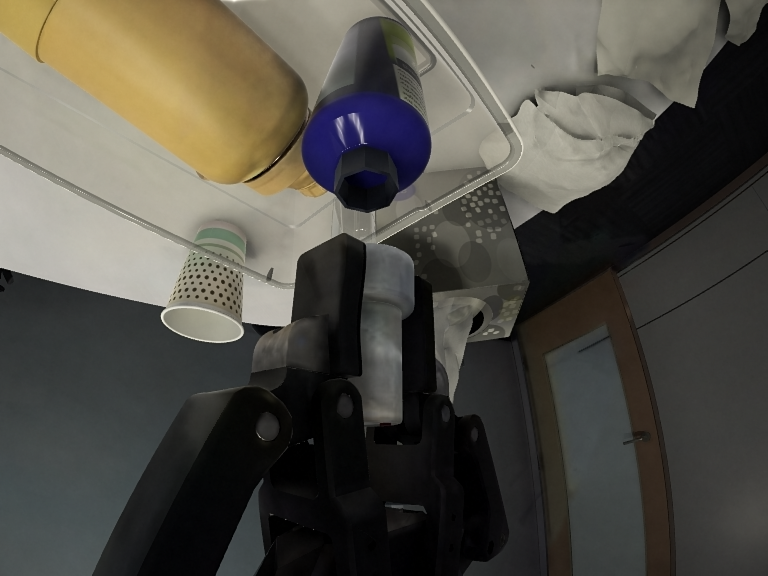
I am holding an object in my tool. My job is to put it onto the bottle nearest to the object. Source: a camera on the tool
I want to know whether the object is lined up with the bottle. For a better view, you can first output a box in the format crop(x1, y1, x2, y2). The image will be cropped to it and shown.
crop(160, 90, 590, 520)
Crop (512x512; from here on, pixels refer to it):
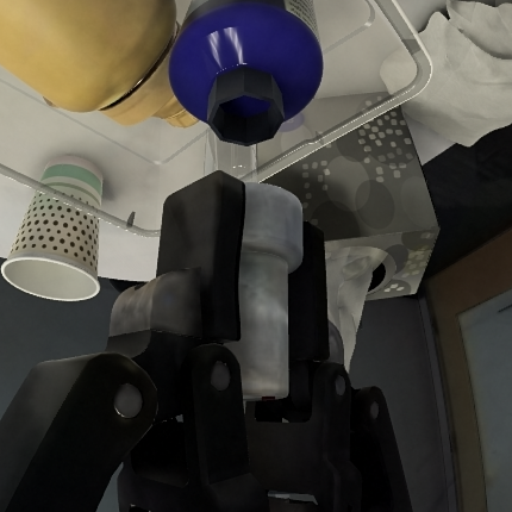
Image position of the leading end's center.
(249, 211)
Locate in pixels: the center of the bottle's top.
(245, 120)
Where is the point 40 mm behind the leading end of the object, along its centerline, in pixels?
(251, 365)
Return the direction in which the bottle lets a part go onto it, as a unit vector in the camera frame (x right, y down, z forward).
[-0.05, -0.86, 0.50]
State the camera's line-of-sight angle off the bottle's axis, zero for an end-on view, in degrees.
44°
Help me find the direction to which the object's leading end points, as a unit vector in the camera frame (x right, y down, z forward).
[-0.03, -0.90, 0.44]
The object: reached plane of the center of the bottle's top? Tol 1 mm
no
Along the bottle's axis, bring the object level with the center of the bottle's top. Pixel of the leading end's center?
(246, 132)
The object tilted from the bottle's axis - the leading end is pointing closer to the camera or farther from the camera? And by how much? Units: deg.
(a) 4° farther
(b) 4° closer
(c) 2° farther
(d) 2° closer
b
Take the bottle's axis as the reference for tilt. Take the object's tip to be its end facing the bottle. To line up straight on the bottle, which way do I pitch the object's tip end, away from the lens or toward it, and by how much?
Away from the lens, 4°
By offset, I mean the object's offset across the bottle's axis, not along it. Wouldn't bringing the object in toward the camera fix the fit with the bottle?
Yes
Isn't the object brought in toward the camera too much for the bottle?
No
